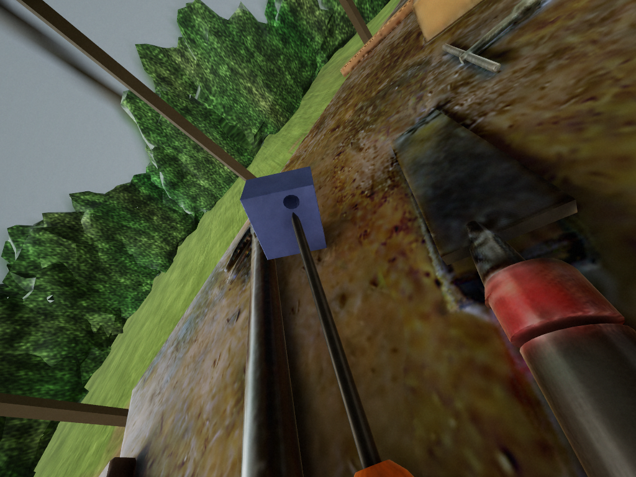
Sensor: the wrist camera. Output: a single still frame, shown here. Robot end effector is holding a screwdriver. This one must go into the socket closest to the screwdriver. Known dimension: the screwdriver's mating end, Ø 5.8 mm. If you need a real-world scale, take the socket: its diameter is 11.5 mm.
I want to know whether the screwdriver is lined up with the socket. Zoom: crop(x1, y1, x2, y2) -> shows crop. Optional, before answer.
crop(230, 160, 330, 260)
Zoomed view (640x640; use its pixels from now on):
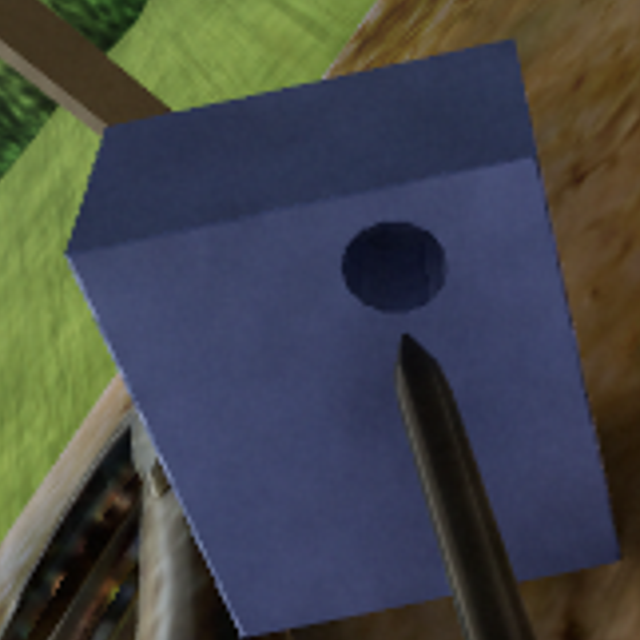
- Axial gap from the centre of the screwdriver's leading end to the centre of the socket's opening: 9 mm

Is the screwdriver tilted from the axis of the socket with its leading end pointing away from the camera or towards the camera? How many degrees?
Towards, 1°
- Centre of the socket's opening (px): [394, 268]
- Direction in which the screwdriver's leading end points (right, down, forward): [-0.25, -0.64, 0.73]
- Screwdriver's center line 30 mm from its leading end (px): [462, 520]
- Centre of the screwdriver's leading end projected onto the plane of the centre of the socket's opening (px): [404, 291]
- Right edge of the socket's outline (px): [448, 267]
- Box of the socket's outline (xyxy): [341, 221, 448, 312]

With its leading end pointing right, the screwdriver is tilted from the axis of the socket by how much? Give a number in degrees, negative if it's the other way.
-9

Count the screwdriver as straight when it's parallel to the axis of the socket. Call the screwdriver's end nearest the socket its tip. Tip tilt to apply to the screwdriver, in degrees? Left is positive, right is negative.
-9°
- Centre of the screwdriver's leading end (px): [405, 336]

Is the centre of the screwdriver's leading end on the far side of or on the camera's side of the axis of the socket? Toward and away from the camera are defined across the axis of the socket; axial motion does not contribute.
Far side

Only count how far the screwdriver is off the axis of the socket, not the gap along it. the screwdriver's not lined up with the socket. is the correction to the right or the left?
to the left

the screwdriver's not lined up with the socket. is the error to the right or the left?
to the right
